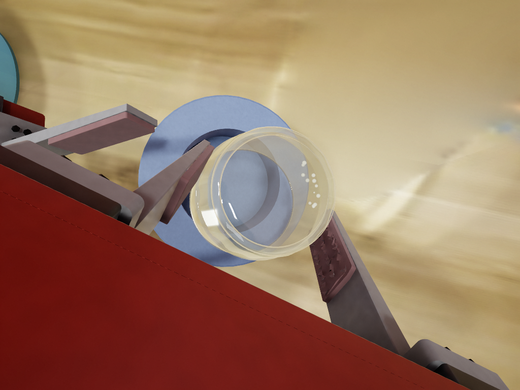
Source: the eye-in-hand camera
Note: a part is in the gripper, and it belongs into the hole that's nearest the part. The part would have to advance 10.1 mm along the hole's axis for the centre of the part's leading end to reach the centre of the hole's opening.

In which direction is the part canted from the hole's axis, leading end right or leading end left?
right

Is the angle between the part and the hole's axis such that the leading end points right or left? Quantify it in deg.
2.1 degrees right

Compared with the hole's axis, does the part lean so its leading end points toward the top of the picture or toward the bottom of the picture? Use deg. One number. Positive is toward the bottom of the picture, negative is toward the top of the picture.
5.0

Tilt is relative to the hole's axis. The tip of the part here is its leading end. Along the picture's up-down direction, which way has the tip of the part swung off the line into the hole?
Downward

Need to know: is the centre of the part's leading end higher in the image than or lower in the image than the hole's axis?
lower

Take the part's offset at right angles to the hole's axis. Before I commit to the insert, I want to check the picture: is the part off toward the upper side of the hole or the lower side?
It's off toward the lower side in the picture.

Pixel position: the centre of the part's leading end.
(243, 201)

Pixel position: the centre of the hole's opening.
(230, 181)

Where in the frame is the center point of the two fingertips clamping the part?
(262, 193)

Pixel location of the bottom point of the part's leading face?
(244, 254)

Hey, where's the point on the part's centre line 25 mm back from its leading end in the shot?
(250, 198)

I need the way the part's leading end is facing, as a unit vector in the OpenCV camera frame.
[-0.23, 0.08, 0.97]

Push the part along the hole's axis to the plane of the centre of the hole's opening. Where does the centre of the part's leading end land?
(240, 200)
